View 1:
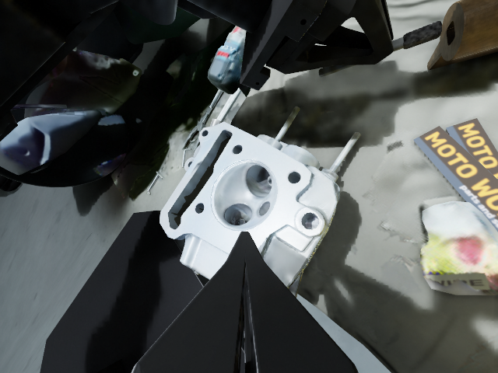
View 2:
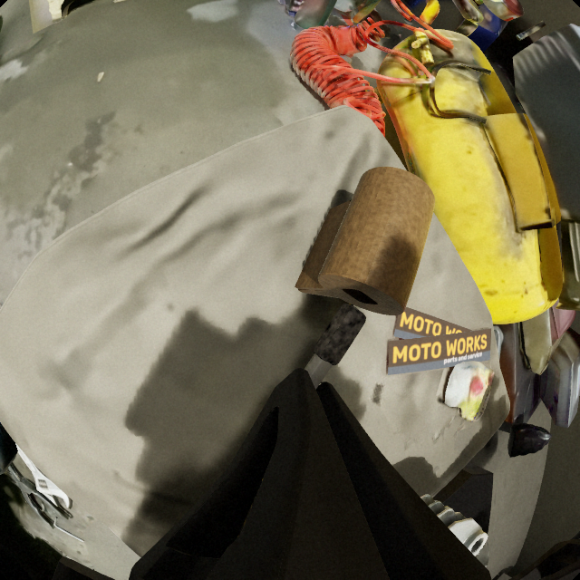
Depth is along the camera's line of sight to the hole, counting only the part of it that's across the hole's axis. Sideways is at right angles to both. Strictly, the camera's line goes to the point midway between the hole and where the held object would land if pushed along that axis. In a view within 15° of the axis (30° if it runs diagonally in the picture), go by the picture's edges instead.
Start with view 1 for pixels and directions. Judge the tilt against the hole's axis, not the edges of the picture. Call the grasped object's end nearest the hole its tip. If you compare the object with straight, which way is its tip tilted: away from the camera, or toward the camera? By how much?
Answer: Toward the camera, 11 degrees
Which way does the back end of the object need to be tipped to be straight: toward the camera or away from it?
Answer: The back end needs to be tipped toward the camera.
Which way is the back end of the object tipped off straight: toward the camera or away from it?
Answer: The back end is tipped away from the camera.
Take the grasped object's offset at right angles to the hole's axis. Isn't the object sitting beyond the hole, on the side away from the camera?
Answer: No
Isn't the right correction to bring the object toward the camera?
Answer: No
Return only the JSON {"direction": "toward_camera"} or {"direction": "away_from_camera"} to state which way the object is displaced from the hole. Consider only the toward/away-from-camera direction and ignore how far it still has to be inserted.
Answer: {"direction": "toward_camera"}
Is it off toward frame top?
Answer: Yes
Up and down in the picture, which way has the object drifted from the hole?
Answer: Up
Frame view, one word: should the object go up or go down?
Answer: down
